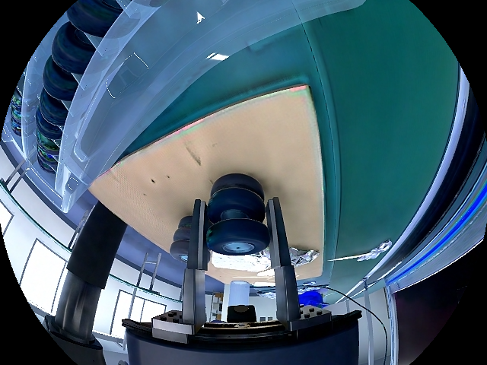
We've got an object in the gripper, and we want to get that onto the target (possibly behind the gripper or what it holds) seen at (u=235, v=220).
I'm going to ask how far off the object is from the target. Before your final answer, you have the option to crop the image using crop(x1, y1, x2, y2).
crop(190, 160, 300, 270)
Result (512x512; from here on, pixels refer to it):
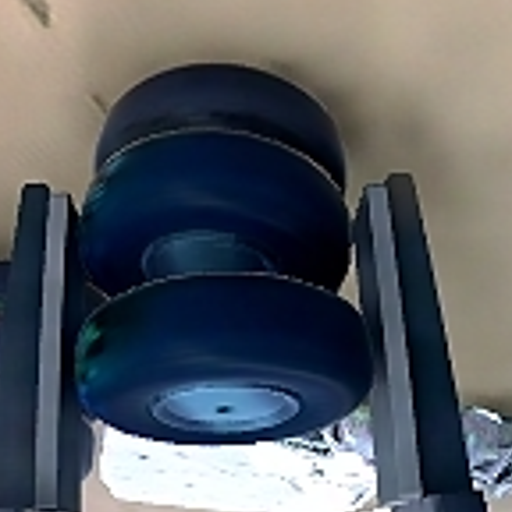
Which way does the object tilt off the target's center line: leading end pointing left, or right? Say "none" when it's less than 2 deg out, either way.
left
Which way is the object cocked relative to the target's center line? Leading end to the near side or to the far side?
near side
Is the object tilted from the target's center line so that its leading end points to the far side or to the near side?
near side
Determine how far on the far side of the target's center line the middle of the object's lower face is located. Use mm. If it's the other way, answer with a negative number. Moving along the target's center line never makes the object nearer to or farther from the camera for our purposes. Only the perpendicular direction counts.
1
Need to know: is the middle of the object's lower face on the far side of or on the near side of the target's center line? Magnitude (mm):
far side, 1 mm
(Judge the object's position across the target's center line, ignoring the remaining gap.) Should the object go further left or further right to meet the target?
left
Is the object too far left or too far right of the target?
right
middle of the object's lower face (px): [222, 327]
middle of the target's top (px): [210, 281]
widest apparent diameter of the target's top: 252 px
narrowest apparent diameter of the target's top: 133 px
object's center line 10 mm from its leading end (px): [224, 387]
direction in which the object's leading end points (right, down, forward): [-0.05, -0.76, 0.65]
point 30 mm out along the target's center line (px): [192, 461]
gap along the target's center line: 7 mm
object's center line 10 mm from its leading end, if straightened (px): [217, 385]
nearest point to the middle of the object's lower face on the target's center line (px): [206, 321]
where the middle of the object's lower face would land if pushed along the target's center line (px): [225, 288]
